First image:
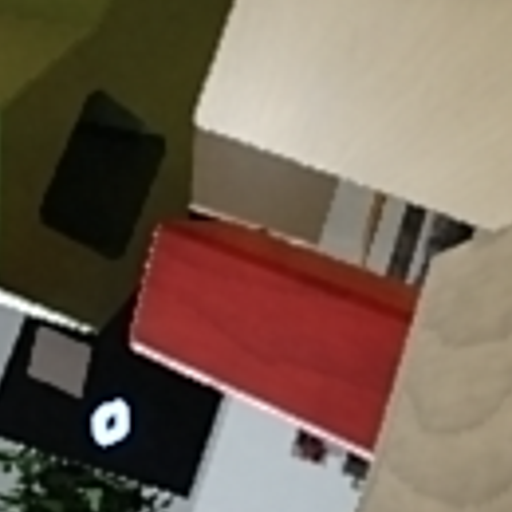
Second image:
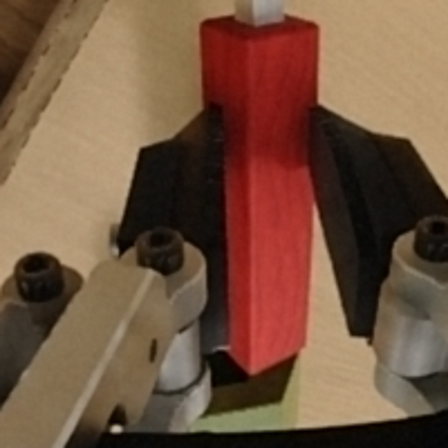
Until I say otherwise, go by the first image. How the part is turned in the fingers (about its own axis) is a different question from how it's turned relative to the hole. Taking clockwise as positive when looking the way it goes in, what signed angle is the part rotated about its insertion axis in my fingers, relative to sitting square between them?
-31.8°
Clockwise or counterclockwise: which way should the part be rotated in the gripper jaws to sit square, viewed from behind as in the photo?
Clockwise
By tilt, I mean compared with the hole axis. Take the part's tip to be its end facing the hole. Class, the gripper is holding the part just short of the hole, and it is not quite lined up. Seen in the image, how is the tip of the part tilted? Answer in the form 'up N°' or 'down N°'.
up 5.5°
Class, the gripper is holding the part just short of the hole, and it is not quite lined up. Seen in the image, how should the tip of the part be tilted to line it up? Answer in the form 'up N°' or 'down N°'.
down 5.5°
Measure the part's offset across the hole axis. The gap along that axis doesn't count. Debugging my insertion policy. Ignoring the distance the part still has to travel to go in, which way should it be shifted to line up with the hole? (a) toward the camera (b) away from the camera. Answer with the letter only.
a
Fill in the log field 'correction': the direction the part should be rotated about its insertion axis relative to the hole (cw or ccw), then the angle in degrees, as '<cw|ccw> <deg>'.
cw 19.3
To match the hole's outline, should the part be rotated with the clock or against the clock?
with
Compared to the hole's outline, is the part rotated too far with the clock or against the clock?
against
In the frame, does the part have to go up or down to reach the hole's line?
It has to go up in the frame.
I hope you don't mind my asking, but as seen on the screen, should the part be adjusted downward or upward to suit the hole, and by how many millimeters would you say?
Upward, 11 mm
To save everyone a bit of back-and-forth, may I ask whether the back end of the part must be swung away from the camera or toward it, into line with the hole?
Away
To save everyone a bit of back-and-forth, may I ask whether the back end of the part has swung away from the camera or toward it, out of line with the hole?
Toward
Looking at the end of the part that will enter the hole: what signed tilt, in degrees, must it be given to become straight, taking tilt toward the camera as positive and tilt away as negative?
1.8°
